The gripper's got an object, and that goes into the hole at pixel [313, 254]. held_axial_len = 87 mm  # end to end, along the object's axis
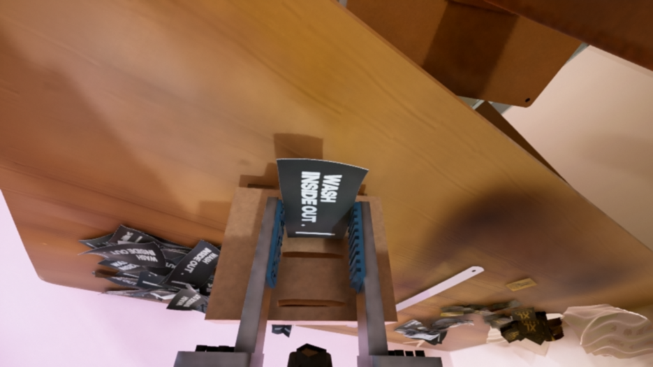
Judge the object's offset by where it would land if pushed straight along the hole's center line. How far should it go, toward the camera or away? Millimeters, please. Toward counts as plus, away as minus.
+11.4 mm

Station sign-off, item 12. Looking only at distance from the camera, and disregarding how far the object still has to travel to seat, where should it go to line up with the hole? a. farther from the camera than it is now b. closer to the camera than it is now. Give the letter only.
b

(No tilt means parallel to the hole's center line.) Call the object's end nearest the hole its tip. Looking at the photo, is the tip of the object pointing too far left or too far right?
It's pointing too far right.
